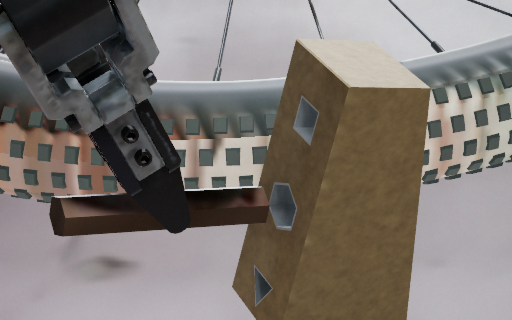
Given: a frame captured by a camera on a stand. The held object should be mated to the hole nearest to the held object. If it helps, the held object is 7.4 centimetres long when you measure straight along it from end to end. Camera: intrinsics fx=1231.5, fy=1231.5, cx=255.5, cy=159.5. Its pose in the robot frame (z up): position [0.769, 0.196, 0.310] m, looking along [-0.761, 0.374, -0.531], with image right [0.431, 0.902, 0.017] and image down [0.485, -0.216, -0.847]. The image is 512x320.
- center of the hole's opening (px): [282, 206]
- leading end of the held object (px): [259, 204]
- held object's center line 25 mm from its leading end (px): [195, 209]
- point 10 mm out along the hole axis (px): [257, 207]
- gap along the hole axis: 8.0 mm
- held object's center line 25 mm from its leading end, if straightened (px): [195, 206]
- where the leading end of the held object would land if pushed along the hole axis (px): [278, 203]
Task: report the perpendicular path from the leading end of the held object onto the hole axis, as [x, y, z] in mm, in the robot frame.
[2.7, 0.1, 0.4]
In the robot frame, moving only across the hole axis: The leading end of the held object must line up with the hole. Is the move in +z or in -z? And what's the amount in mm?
0.4 mm +z
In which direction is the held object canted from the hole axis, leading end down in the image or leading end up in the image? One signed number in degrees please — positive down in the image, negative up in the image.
-2
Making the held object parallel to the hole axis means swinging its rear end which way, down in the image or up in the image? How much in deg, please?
2° up
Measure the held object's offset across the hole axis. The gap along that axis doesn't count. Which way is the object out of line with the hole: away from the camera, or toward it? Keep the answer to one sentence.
It is out of line away from the camera.
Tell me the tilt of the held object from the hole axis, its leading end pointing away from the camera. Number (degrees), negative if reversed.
0
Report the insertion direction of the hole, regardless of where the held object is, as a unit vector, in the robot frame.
[0.00, 0.97, -0.23]
